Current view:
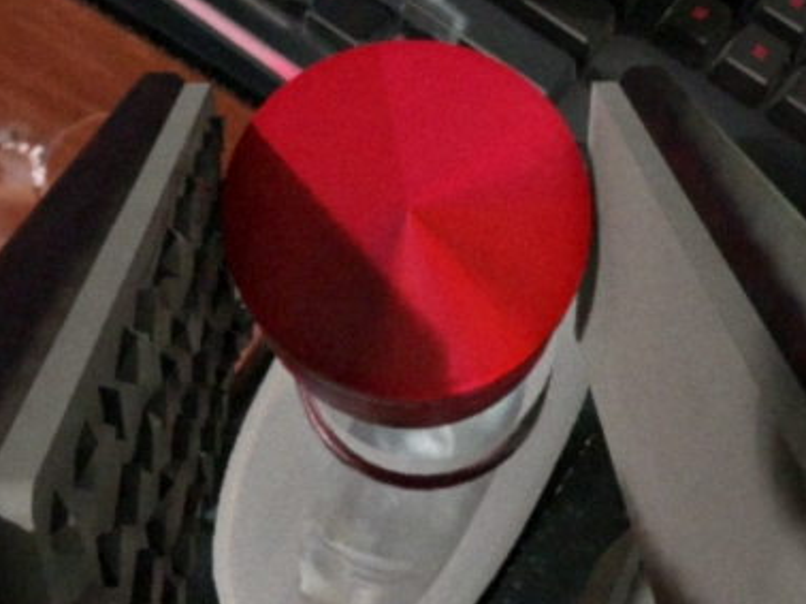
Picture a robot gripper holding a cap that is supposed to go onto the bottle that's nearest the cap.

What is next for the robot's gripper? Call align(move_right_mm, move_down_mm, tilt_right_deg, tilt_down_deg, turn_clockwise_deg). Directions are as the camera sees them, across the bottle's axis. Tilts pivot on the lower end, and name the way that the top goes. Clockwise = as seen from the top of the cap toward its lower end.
align(1.6, 5.2, 0, 0, 0)
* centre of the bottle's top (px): (426, 326)
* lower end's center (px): (409, 266)
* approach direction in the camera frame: [-0.03, 0.28, 0.96]
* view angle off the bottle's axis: 12 degrees
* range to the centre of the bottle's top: 10.0 cm

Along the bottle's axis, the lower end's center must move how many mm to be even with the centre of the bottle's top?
Unclear when looking along the axis: roughly 0 to 11 mm. A look from the side would settle it.
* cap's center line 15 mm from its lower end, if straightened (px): (409, 218)
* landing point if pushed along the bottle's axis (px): (409, 273)
